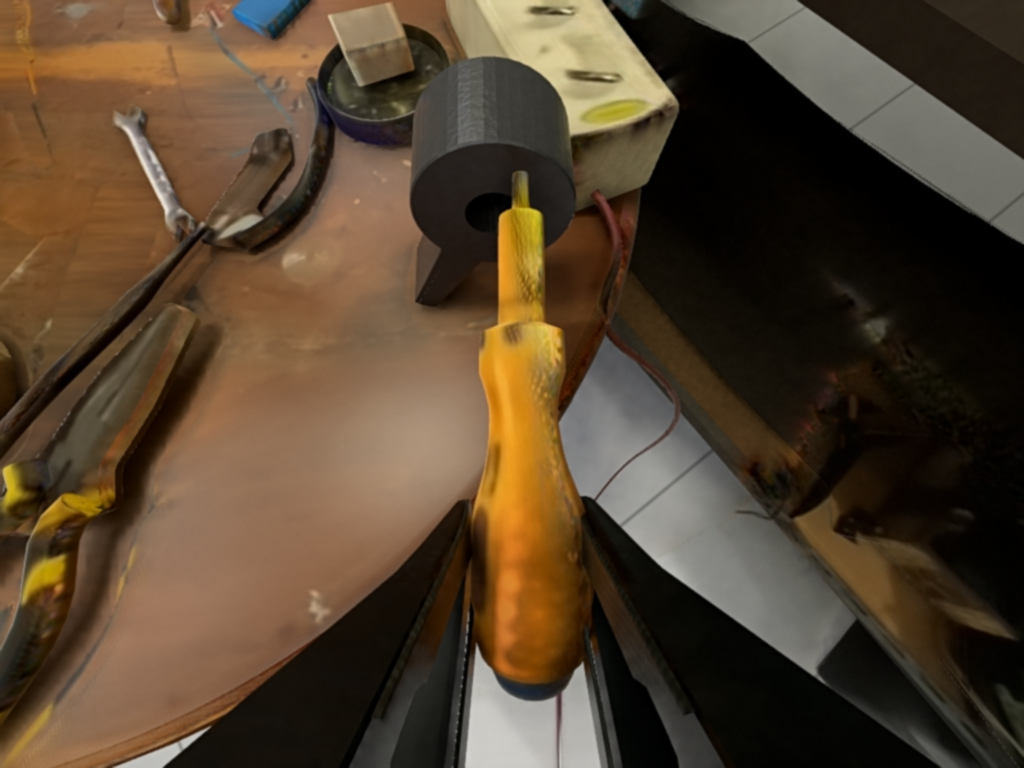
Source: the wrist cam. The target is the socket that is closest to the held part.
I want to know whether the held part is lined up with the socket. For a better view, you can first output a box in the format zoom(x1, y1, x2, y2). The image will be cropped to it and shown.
zoom(330, 0, 680, 350)
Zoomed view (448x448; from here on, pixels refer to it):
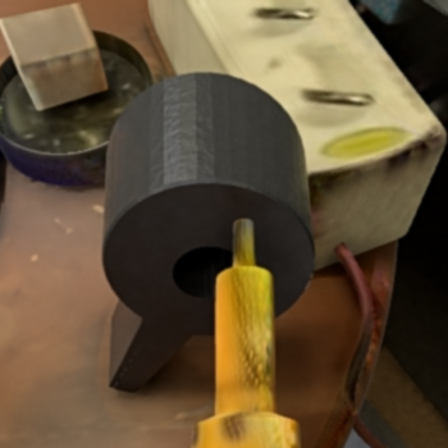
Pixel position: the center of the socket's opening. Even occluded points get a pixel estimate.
(209, 275)
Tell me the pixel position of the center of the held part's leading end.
(243, 224)
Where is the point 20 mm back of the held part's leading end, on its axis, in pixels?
(245, 324)
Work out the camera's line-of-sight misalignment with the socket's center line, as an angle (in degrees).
50
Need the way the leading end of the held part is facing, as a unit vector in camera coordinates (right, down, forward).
[-0.02, -1.00, 0.03]
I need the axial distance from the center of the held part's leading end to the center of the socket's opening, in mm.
3.6
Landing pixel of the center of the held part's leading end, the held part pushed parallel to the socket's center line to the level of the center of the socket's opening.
(243, 210)
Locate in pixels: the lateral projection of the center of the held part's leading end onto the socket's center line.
(210, 288)
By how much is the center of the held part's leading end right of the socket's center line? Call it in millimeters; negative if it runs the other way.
7.7
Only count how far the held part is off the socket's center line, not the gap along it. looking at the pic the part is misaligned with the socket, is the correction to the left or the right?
to the left
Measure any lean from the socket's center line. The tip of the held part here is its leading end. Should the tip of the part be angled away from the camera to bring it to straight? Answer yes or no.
yes
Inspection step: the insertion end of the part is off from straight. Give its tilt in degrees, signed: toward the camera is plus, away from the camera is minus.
14°
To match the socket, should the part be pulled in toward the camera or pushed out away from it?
Pushed out
